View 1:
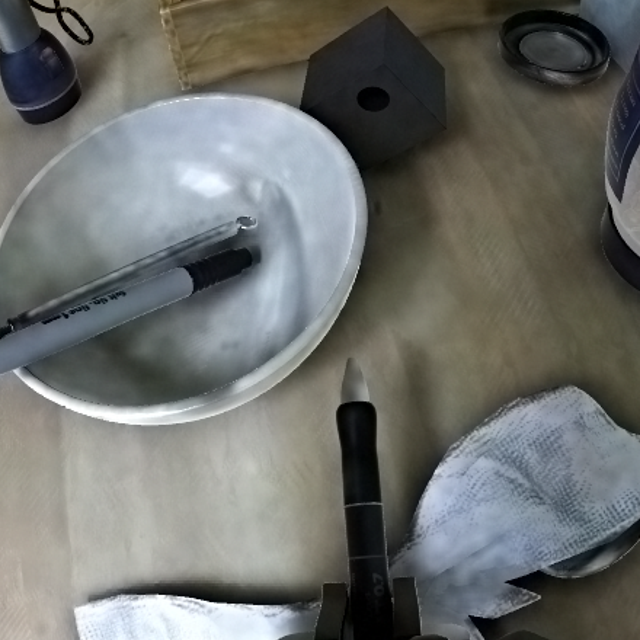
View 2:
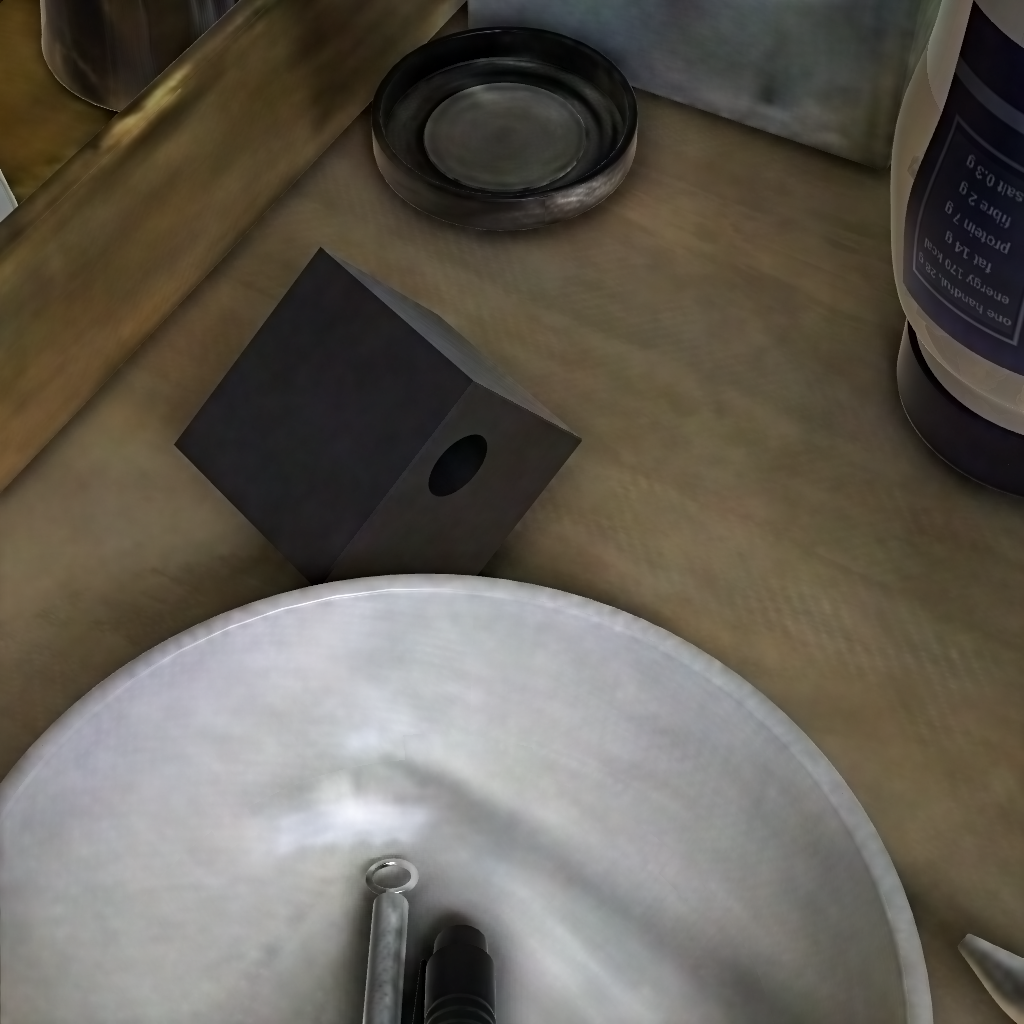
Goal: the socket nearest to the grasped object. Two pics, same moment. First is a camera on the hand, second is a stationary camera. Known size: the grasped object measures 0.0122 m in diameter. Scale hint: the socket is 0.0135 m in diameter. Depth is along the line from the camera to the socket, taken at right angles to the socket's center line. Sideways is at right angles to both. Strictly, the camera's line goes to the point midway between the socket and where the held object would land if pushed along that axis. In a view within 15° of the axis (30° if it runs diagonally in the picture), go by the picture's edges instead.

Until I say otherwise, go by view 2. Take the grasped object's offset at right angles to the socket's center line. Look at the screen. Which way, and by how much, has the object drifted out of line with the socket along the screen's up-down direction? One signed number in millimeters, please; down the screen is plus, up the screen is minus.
+2 mm
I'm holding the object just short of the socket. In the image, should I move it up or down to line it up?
up
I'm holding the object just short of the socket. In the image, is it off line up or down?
down
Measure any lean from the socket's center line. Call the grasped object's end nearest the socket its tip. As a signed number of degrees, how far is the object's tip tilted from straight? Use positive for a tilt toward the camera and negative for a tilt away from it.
+11°
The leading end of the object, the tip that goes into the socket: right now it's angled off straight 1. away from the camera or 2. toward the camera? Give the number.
2
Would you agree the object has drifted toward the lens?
No
